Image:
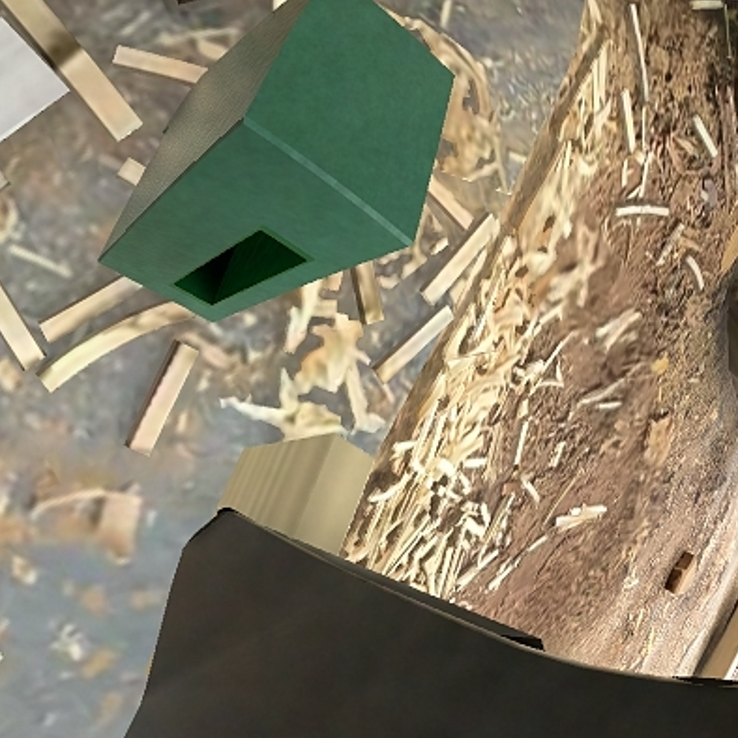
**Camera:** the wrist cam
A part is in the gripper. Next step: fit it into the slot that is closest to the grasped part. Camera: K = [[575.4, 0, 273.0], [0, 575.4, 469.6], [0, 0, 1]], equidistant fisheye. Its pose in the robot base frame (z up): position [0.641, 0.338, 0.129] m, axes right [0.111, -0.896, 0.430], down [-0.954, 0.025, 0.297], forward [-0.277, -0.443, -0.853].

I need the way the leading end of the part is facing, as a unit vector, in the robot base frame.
[0.83, -0.47, -0.30]
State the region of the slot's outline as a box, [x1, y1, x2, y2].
[172, 229, 308, 305]
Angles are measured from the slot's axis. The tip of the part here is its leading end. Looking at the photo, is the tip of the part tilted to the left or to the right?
To the right.
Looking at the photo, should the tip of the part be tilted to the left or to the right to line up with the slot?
To the left.
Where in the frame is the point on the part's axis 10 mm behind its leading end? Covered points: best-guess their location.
x=278, y=508
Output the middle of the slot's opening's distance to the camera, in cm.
9.6 cm
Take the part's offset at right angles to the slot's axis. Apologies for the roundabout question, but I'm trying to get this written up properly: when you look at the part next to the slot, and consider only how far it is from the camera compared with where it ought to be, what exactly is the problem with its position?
It's too far from the camera
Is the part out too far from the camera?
Yes
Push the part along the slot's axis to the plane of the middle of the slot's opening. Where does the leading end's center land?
x=341, y=326
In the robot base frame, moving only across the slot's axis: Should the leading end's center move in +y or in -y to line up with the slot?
+y
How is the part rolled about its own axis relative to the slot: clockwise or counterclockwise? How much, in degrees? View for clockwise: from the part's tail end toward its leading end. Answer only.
Counterclockwise, 6°
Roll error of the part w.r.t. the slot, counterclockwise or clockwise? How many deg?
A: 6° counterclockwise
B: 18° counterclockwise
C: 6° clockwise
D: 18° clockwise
A
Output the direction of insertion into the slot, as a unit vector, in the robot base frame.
[0.88, -0.37, -0.29]
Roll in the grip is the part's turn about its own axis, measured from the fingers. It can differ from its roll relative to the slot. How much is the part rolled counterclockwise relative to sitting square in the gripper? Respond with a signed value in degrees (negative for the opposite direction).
7
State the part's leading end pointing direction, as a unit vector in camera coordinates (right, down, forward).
[0.39, -0.89, 0.24]
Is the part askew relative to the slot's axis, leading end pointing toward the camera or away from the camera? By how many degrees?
Away, 4°
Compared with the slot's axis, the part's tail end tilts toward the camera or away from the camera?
Toward
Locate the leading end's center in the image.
x=302, y=452
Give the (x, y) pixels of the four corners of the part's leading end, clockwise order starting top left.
x=243, y=447, x=334, y=431, x=376, y=458, x=278, y=467
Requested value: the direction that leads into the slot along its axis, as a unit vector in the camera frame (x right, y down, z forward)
[0.31, -0.94, 0.17]
